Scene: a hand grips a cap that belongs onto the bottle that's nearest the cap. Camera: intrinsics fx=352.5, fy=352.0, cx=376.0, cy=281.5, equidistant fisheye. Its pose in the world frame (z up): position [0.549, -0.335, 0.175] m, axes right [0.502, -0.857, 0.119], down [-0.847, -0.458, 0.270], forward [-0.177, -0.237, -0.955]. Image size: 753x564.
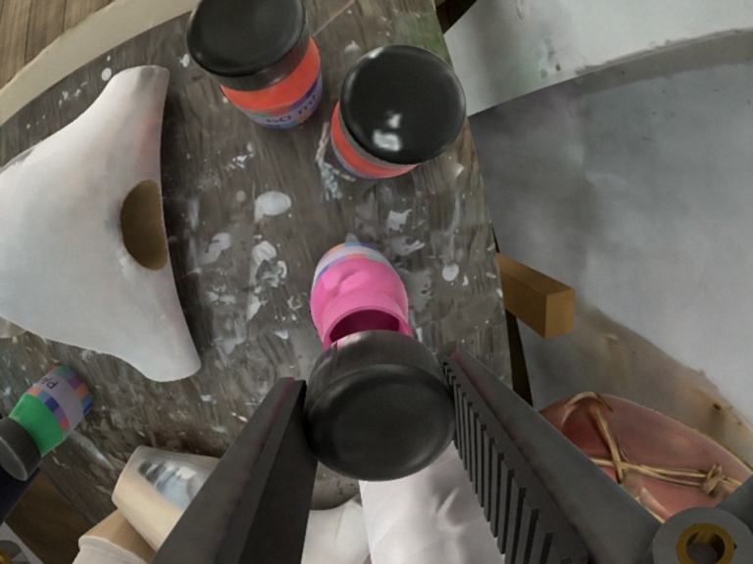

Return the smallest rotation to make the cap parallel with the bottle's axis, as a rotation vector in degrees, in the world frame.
[2, 2, 0]

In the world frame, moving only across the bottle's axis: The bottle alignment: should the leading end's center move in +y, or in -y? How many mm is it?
1.6 mm +y

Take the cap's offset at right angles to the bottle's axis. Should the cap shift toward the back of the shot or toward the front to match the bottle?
Toward the front

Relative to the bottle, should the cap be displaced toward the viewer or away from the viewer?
Toward the viewer

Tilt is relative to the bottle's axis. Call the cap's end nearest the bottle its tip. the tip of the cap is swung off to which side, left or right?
right

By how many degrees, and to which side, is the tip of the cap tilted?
3.1° to the right

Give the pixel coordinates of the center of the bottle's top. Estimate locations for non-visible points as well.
[368, 348]

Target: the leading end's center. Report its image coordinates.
[376, 390]

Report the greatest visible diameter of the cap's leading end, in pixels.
135

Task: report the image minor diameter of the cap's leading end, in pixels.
111

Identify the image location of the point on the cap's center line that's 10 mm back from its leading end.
[378, 413]

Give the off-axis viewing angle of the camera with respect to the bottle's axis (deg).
27.2

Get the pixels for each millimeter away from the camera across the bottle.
2.9

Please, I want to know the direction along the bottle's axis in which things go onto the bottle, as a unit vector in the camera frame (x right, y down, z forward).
[-0.12, -0.27, 0.96]

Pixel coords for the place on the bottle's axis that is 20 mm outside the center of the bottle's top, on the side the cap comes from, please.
[376, 383]

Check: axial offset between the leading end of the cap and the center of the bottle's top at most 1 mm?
no

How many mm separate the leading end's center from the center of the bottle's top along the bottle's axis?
18.5 mm

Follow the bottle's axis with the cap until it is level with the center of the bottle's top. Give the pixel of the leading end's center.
[369, 357]
